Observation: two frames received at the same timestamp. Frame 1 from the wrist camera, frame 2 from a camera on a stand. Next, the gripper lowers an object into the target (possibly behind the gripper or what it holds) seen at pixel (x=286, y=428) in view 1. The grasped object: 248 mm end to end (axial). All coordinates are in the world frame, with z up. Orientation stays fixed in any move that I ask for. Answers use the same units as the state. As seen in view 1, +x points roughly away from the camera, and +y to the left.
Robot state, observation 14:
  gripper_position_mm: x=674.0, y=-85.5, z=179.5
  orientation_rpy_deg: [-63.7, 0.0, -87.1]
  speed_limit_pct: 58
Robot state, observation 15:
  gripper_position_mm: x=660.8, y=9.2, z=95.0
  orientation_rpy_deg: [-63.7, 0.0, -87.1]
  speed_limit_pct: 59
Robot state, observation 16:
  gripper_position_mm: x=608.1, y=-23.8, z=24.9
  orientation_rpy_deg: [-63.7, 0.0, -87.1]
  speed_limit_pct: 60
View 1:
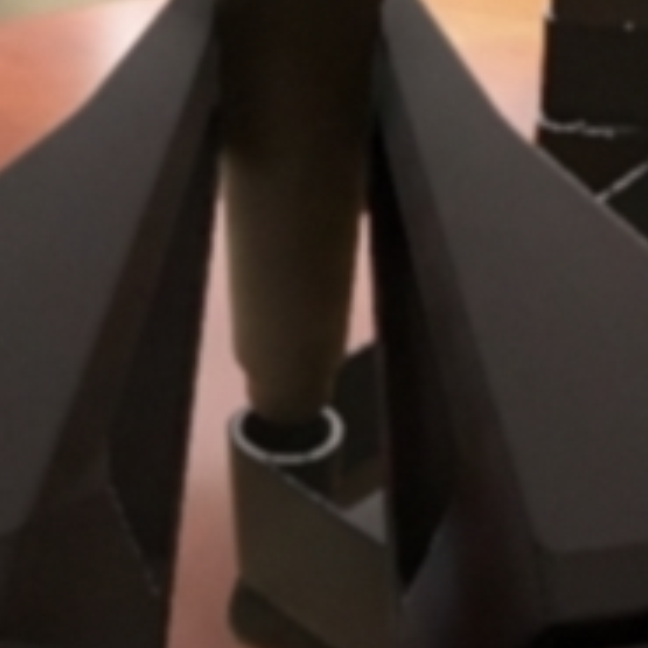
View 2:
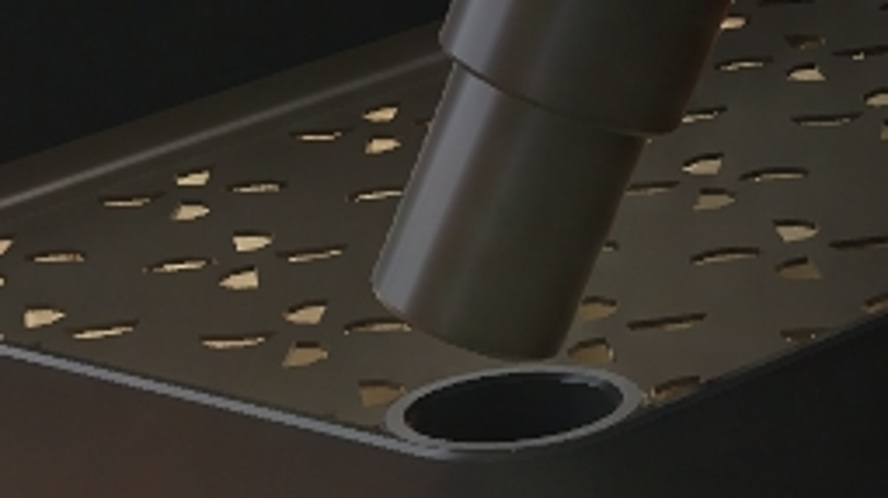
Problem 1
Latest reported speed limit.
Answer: 60%
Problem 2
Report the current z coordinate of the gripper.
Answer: 24.9 mm
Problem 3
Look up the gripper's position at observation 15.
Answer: x=660.8, y=9.2, z=95.0
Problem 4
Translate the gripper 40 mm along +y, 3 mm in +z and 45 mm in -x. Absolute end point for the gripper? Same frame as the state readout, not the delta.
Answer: x=563.1, y=16.2, z=27.9
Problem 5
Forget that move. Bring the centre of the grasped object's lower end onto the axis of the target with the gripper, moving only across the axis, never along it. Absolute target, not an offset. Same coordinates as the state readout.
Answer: x=605.3, y=-23.7, z=24.9
